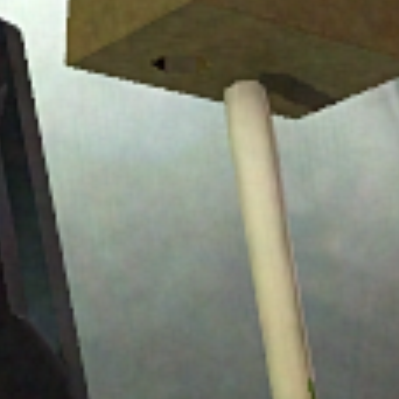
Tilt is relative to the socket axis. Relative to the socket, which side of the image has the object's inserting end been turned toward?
Left

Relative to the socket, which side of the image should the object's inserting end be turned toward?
Right

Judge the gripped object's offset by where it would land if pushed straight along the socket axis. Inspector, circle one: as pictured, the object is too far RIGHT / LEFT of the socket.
Right

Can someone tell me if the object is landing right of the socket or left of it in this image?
It's landing right of it.

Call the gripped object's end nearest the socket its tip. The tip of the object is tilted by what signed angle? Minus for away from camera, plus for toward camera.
-5°

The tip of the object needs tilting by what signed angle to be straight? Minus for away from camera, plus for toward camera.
+5°

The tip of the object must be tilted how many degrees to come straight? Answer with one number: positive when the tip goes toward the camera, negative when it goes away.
+5°
